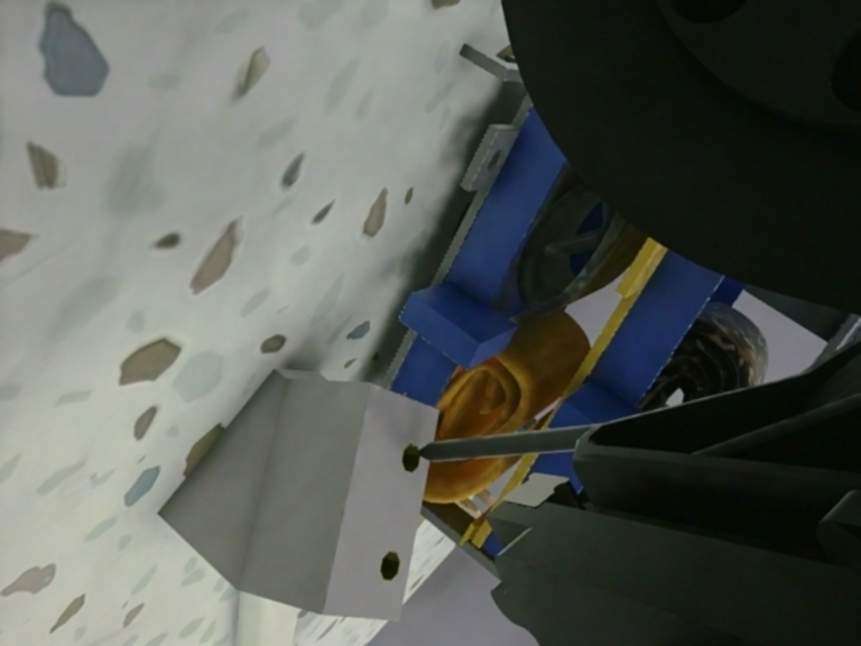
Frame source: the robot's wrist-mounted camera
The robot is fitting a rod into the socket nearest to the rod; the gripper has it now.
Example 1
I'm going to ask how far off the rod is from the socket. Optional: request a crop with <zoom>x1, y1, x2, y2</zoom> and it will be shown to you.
<zoom>400, 370, 520, 490</zoom>
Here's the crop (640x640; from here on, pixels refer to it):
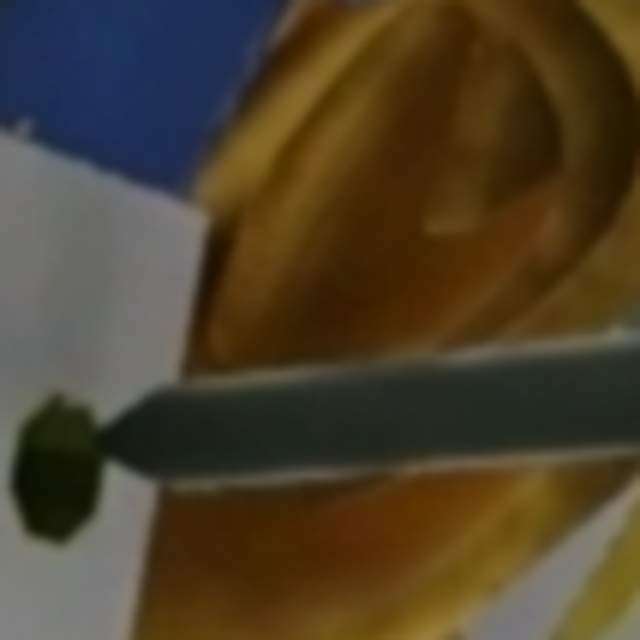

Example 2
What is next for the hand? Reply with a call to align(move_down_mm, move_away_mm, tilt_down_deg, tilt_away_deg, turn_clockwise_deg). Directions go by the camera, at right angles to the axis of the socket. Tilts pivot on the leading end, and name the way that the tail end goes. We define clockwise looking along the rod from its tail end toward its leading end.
align(2.1, 0.3, 7, 16, 0)
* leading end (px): [105, 442]
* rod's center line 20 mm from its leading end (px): [298, 424]
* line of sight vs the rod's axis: 35 degrees
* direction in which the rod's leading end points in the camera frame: [-0.58, 0.17, 0.79]
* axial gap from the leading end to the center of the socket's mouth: 0.37 cm
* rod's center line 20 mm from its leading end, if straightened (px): [360, 471]
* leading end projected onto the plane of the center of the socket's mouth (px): [60, 436]
